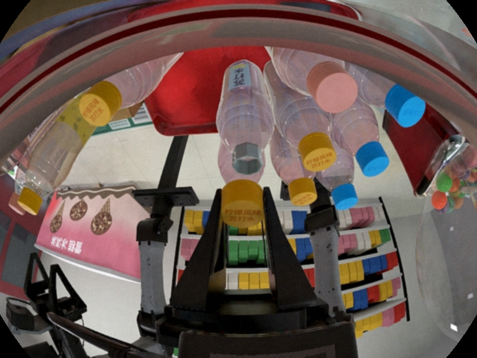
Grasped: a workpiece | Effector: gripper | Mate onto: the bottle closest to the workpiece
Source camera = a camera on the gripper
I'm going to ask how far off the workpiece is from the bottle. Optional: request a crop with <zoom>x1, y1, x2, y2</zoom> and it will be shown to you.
<zoom>200, 140, 310, 250</zoom>
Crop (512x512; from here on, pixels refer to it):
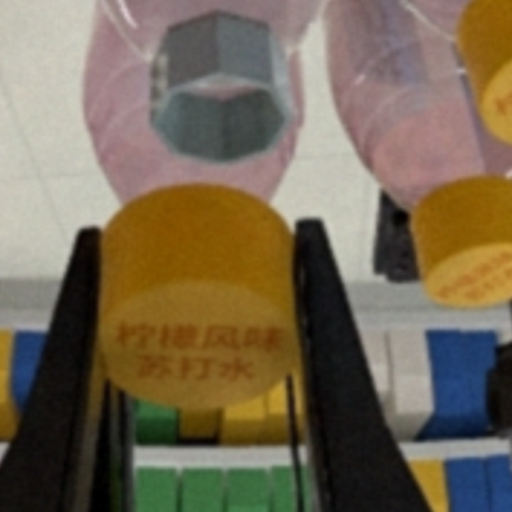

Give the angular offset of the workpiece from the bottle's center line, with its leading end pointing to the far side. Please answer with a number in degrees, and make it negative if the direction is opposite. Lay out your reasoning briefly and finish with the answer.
If it were straight, the workpiece would be seen about 58° from end-on
It's seen about 45° from end-on
Its tail end leans 58 - 45 = 13° to the near side, so its leading end points to the far side
Answer: 13

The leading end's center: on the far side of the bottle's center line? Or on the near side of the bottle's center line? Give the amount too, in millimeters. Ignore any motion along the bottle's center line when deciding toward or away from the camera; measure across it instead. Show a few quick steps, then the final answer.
Leading end at (196, 259), bottle at (222, 122)
Gap along the axis ≈ 29.9 mm
Pushed straight on, it lands at (194, 114)
Its miss has a component of 8.9 px to the near side
Scale that way ≈ 3.68 px/mm
Offset = 8.9 / 3.68 = 2.4 mm
Answer: 2.4 mm to the near side

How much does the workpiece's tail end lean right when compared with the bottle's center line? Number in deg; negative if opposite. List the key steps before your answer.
Leading end at (196, 259)
10 mm back along its center line: (197, 307)
If it were straight, that would be at (197, 315)
The difference has a component of 0.5 px right
At about 6.7 px/mm, that's 0.5 / 6.7 = 0.1 mm
Its tail end leans asin(0.1 / 10) = 1° that way, so its leading end points left
Answer: 1

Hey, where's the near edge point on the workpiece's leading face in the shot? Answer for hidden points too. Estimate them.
(193, 182)

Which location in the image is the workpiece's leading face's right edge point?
(296, 256)

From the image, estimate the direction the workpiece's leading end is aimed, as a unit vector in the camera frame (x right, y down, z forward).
[0.00, -0.65, 0.76]

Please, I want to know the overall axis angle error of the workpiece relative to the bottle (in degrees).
13

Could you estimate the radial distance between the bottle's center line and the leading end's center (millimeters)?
5.4
